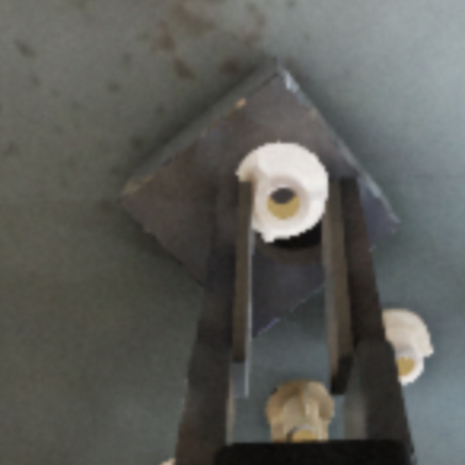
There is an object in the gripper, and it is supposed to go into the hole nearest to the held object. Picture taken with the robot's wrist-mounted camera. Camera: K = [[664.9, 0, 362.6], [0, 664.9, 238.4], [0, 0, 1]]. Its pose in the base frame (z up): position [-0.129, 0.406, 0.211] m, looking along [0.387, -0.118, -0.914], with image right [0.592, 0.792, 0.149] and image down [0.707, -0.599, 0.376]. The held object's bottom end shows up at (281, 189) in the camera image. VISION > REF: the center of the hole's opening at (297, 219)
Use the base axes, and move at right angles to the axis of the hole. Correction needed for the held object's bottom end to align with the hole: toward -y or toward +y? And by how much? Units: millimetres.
3.0 mm -y
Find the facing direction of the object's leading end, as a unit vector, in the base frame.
[0.11, -0.07, -0.99]
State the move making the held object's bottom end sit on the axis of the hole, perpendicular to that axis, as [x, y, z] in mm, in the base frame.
[10.7, -3.0, 0.0]
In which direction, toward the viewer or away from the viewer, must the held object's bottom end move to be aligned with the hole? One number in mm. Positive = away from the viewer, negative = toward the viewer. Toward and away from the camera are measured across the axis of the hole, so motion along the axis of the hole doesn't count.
+10.7
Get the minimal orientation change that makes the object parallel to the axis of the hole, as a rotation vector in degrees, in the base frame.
[4, 6, 0]
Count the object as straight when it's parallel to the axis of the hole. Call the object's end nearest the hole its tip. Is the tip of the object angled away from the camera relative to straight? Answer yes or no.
yes
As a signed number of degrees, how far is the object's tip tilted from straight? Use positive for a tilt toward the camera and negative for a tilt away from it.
-7°
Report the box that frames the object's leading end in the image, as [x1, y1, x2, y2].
[234, 142, 328, 234]
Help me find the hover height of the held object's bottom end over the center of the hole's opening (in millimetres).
5.4
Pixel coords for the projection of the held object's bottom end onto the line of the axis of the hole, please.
(299, 226)
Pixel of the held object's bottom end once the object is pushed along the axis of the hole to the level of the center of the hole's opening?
(281, 183)
